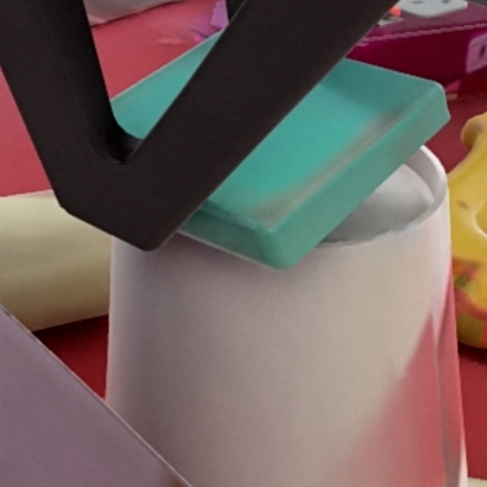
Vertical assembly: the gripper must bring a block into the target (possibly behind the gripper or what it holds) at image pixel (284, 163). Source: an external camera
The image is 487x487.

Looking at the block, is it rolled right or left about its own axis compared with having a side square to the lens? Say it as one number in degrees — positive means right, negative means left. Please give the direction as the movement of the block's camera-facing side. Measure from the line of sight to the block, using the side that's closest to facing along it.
-33.8
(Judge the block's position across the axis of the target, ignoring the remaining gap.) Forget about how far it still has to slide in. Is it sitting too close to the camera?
Yes
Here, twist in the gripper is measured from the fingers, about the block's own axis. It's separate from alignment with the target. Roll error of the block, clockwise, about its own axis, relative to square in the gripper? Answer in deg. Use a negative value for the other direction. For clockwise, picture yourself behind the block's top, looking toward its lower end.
8.7
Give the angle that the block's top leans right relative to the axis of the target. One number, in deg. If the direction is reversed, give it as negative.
-3.7
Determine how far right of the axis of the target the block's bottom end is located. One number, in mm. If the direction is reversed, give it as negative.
-3.0
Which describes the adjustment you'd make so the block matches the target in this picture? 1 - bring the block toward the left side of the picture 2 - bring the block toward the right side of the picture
2
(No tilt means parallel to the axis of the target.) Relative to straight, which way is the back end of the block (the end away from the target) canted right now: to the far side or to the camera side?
Camera side
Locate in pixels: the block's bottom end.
(266, 151)
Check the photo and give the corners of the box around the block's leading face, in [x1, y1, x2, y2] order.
[53, 54, 452, 289]
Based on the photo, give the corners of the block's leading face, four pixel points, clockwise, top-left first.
(53, 189), (241, 54), (452, 118), (300, 289)
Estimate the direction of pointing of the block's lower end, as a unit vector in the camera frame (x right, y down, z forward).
[-0.02, 0.86, 0.51]
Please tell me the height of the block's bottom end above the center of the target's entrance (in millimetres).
6.8 mm
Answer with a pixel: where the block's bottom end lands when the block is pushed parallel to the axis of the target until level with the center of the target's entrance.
(263, 192)
